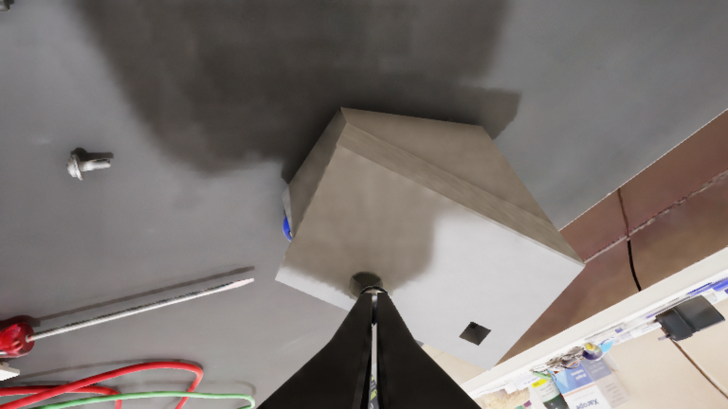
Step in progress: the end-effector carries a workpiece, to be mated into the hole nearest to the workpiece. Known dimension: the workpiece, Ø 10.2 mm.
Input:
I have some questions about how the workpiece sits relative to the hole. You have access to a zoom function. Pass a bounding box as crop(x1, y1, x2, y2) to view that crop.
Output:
crop(320, 250, 420, 350)
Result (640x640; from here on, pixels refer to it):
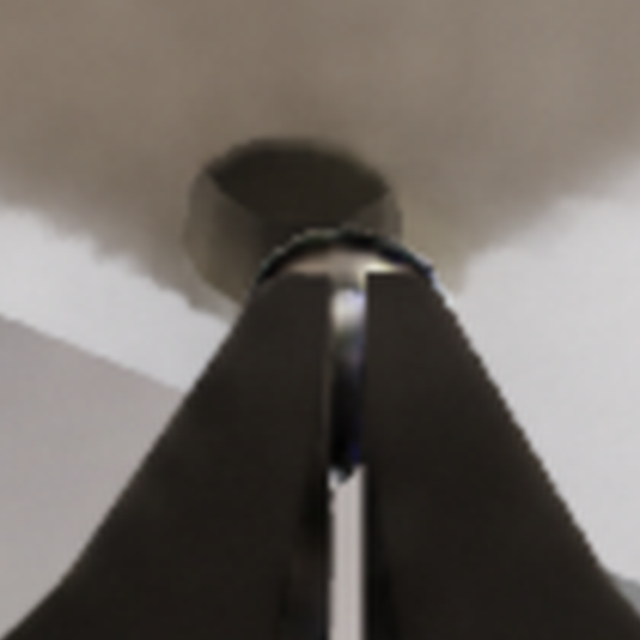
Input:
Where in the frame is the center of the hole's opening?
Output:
(290, 229)
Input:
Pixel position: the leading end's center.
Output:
(349, 298)
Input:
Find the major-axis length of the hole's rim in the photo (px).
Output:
225 px
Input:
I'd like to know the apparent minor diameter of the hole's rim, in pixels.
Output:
177 px
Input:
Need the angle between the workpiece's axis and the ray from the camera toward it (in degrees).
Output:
38 degrees
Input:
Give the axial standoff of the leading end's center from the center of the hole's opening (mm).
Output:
2 mm
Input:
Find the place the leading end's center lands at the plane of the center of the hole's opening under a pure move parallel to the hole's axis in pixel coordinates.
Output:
(351, 274)
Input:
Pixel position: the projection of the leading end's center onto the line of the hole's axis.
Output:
(288, 252)
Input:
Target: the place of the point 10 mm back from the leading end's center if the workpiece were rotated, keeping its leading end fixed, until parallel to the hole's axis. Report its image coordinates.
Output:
(339, 439)
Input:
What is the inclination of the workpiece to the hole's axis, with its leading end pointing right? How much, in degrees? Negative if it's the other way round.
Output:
0
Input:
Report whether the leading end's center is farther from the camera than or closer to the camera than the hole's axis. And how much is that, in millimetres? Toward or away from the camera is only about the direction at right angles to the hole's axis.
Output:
farther, 2 mm
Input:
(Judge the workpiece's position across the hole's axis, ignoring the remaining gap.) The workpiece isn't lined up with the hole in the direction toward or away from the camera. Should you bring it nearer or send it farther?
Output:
Nearer
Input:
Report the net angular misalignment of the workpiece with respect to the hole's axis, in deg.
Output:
1 degree
